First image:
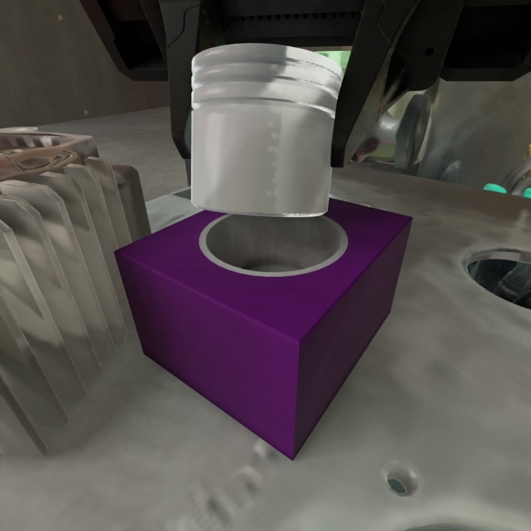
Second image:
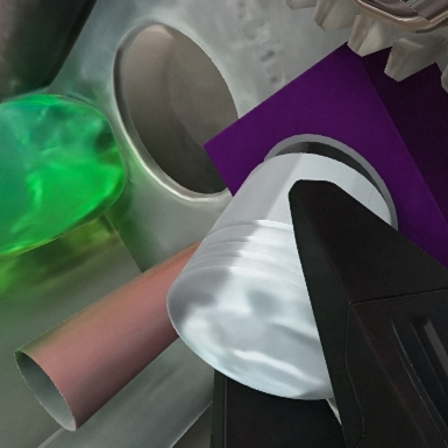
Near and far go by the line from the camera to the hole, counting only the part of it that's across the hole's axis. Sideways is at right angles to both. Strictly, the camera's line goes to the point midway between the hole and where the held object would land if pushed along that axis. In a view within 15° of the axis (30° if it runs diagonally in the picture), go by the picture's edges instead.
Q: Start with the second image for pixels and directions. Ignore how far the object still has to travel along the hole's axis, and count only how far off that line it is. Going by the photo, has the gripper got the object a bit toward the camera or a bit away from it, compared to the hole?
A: A bit toward the camera, 5 mm.
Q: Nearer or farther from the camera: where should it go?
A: farther
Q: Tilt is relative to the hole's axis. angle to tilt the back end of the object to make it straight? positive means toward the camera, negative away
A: -3°
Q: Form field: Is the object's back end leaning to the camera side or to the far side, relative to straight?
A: The back end leans 3° to the camera side.
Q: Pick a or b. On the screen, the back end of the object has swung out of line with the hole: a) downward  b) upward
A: a
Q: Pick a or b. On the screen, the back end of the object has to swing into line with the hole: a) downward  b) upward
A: b
